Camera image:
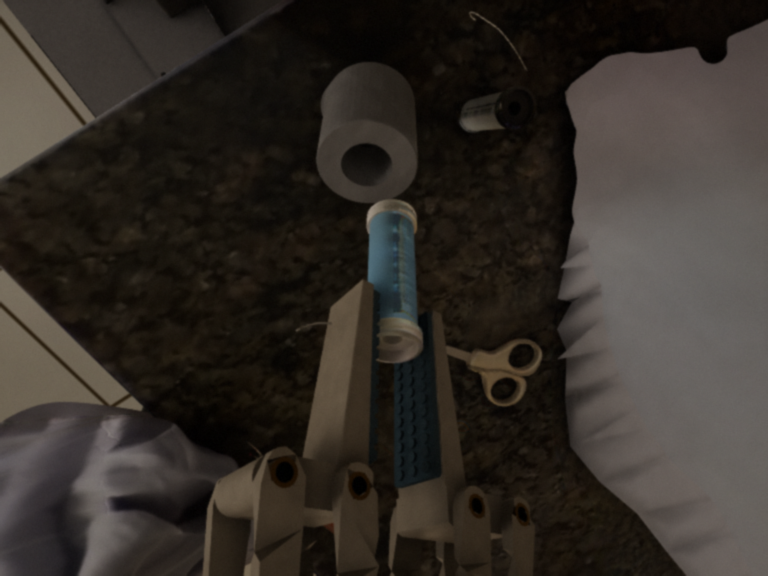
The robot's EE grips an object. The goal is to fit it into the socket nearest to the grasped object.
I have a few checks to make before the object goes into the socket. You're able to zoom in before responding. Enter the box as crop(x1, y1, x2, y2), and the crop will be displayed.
crop(240, 30, 580, 370)
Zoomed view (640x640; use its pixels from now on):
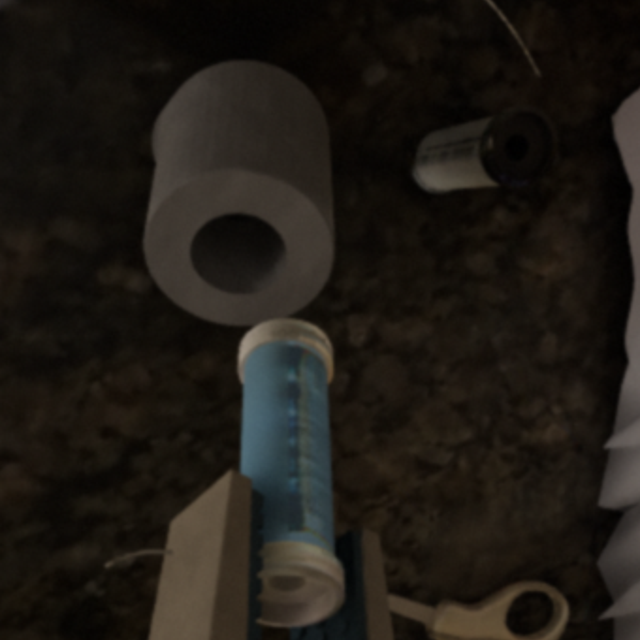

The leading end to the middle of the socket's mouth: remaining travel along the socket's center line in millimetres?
30.8 mm

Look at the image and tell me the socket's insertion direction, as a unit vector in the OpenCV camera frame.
[0.01, -0.80, 0.60]

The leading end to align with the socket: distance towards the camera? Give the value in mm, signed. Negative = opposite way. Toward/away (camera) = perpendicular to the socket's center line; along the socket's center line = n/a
1.2

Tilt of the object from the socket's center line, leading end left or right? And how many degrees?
0°

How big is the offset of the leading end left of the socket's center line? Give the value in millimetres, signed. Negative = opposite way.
-11.3

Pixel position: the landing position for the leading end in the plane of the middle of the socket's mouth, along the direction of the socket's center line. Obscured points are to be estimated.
[286, 261]

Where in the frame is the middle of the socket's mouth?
[239, 255]

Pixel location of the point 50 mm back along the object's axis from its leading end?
[286, 548]

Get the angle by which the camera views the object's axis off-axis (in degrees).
44°

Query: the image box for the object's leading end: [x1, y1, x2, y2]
[238, 316, 332, 385]

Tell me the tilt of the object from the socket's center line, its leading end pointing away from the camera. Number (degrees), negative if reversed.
0

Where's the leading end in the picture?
[286, 352]
